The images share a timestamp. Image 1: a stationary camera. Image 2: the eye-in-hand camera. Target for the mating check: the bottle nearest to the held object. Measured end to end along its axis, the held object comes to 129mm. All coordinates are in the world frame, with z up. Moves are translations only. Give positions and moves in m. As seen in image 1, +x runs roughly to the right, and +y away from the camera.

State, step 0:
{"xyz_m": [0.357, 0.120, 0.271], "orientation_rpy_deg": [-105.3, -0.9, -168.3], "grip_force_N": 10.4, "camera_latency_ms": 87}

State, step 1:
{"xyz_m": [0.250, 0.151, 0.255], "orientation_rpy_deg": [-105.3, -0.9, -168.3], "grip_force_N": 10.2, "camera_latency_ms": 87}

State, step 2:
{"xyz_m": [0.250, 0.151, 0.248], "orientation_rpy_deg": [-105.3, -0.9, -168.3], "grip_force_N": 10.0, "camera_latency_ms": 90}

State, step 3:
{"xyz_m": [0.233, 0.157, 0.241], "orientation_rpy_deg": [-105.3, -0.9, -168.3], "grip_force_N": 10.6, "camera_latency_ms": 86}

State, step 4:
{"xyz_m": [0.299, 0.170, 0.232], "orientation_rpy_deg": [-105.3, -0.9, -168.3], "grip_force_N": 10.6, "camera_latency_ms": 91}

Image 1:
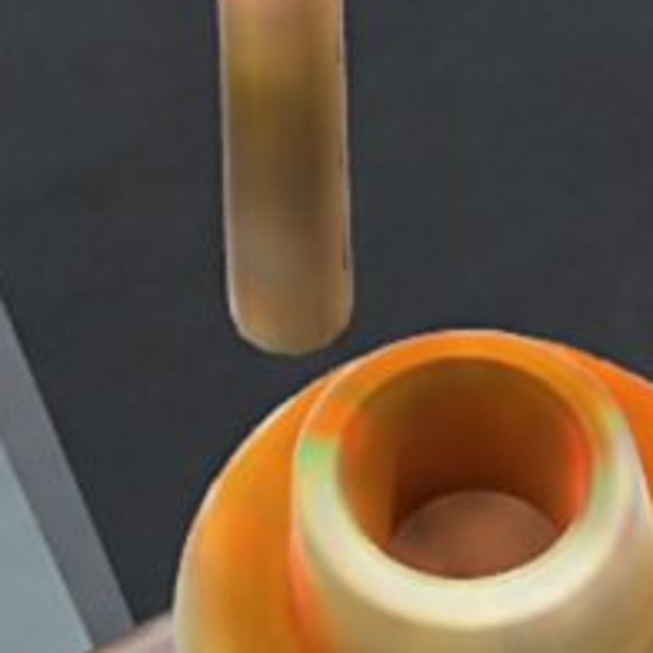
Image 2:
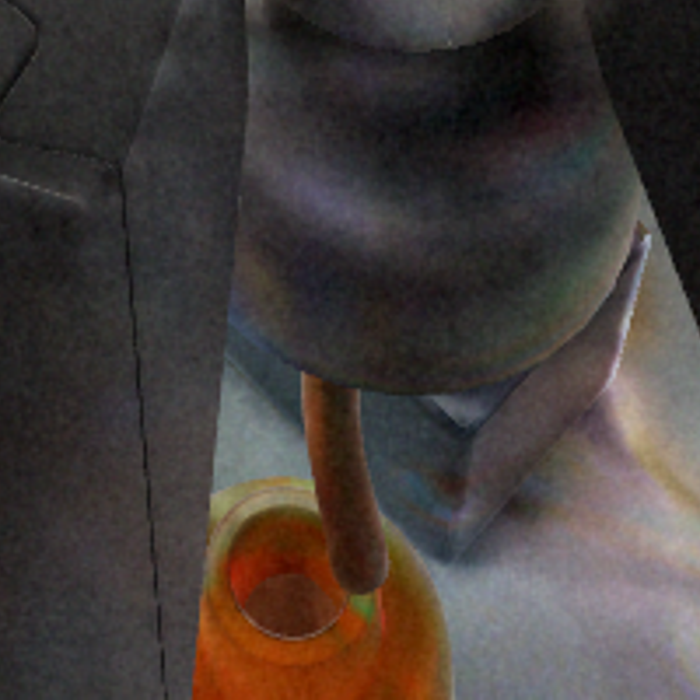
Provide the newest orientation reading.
[-105.3, -0.9, -168.3]
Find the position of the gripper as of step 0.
[0.357, 0.120, 0.271]
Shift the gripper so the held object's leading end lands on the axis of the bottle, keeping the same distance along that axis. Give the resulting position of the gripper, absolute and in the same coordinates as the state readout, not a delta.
[0.307, 0.166, 0.232]
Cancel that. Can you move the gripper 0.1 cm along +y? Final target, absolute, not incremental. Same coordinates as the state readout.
[0.299, 0.171, 0.232]
